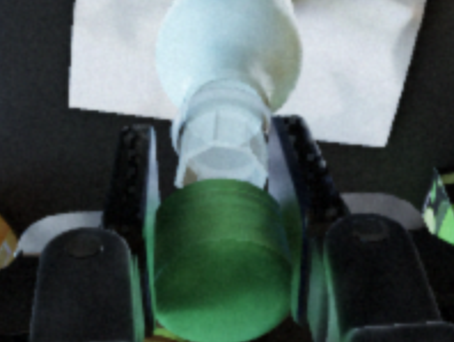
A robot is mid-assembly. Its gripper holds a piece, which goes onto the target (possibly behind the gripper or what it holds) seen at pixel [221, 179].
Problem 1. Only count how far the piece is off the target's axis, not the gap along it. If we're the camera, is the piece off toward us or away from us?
toward us
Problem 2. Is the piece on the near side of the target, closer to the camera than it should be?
Yes
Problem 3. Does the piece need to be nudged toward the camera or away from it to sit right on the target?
Away from it
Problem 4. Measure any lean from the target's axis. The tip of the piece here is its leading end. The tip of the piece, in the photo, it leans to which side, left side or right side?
left
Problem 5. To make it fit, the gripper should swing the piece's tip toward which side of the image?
Right
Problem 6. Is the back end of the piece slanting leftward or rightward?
It slants rightward.
